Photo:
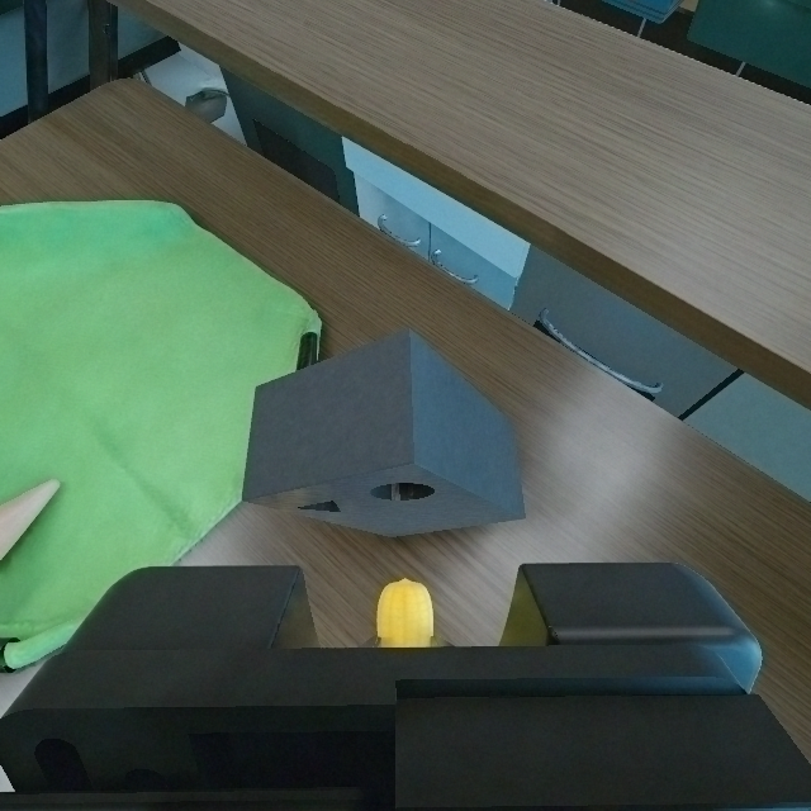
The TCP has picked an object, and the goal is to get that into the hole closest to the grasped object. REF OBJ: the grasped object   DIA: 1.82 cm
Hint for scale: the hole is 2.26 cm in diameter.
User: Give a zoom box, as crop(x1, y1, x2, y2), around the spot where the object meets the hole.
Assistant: crop(260, 480, 510, 730)
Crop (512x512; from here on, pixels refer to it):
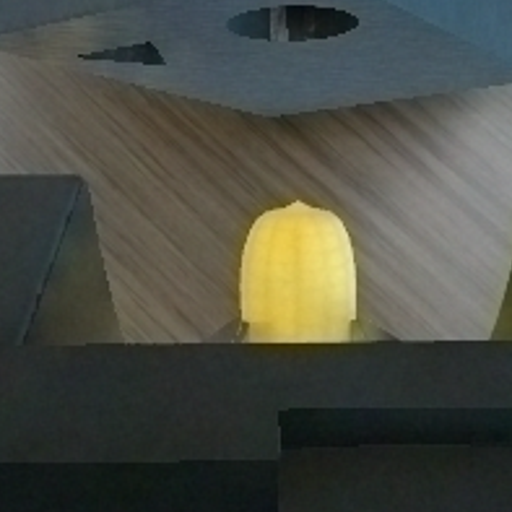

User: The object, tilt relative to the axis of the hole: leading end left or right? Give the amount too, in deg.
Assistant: right, 0.8°

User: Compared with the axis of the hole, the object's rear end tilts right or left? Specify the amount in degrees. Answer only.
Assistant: left, 0.8°
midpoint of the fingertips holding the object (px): (294, 342)
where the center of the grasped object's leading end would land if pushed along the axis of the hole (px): (293, 28)

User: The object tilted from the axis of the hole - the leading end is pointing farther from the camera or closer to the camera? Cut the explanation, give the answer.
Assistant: closer

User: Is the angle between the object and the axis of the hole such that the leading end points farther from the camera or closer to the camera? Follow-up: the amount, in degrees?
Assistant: closer, 12.2°

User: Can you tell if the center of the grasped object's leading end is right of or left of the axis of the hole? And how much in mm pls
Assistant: 0 mm
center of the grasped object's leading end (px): (297, 200)
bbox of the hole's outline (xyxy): [226, 5, 358, 41]
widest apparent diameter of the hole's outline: 132 px
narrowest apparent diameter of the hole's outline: 35 px
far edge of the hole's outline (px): (292, 41)
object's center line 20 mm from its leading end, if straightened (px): (300, 340)

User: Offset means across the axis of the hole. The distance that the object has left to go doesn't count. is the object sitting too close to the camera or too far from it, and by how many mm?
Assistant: too far from the camera, 3 mm

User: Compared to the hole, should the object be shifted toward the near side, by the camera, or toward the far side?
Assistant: Toward the near side, 3 mm.
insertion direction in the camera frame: [-0.03, -0.90, 0.43]
